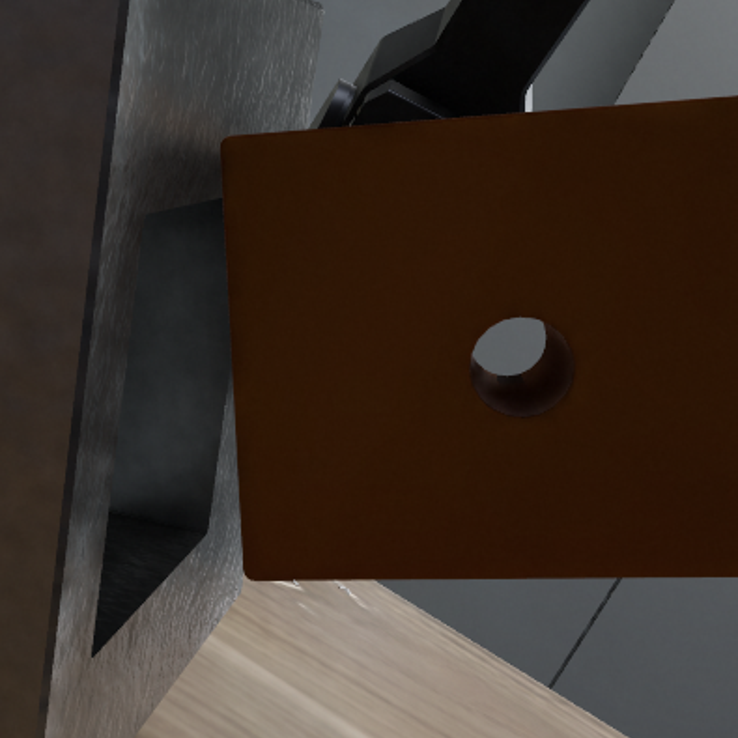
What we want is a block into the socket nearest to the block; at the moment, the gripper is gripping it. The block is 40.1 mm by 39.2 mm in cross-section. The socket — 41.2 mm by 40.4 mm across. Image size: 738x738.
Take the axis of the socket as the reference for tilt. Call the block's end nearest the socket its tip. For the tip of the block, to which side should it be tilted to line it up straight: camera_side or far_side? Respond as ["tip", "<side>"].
["tip", "far_side"]
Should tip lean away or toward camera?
away
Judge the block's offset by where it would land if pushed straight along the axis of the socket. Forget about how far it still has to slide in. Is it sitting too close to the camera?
No
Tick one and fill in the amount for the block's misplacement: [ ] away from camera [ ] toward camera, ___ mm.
Away from camera, 2 mm
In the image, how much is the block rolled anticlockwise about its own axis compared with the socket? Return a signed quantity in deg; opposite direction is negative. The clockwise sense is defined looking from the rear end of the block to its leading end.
-5
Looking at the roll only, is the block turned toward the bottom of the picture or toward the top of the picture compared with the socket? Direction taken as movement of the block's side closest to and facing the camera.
up
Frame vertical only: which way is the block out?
Toward the top
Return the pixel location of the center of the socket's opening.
[181, 400]
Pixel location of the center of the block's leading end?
[261, 345]
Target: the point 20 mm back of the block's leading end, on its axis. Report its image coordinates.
[464, 336]
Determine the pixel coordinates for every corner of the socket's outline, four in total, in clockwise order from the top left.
[144, 214], [254, 190], [207, 533], [90, 660]
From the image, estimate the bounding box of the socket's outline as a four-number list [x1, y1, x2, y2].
[90, 190, 254, 660]
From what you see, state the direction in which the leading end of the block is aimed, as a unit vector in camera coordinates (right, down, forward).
[-0.97, 0.04, 0.22]
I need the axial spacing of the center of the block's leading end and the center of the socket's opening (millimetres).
7
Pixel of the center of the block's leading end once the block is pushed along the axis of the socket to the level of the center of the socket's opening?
[199, 334]
